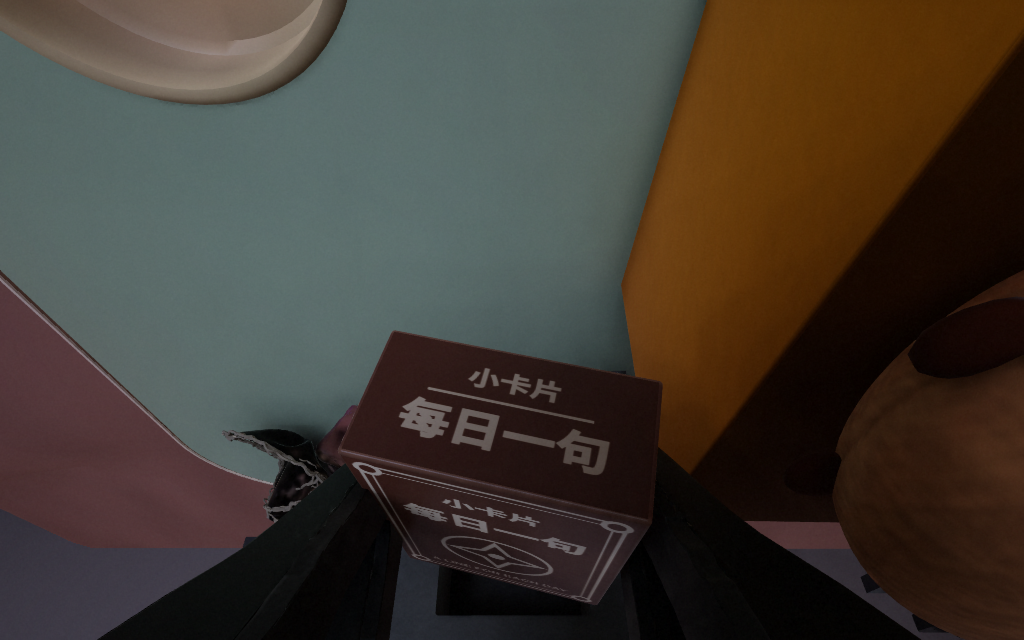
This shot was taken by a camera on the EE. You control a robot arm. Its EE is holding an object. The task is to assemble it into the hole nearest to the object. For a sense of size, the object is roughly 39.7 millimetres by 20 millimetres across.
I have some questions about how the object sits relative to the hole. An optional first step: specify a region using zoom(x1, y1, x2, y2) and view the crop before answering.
zoom(280, 230, 690, 640)
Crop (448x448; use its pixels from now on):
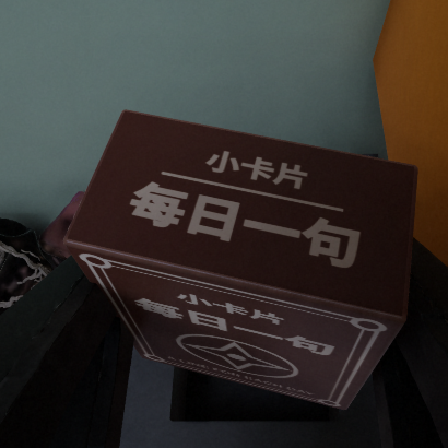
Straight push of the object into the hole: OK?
No. Swing the object's tail end 2 degrees toward the top of the picture, pivoting on its leading end. Roll it 13 degrees anticlockwise, as seen from its tail end. Move the object 4.5 mm toward the top of the picture. Then guide it straight in.
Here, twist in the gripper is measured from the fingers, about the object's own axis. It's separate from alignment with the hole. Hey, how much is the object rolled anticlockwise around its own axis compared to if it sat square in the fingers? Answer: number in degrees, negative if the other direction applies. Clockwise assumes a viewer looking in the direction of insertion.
-14
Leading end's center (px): (253, 329)
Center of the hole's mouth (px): (254, 371)
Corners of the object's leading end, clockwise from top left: (172, 259), (360, 302), (347, 411), (139, 358)
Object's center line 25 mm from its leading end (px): (251, 286)
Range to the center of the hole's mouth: 17.2 cm
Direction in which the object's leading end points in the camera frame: [0.01, 0.60, 0.80]
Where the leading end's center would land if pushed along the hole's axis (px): (257, 389)
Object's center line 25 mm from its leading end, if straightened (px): (249, 280)
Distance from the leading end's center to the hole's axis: 4.6 mm
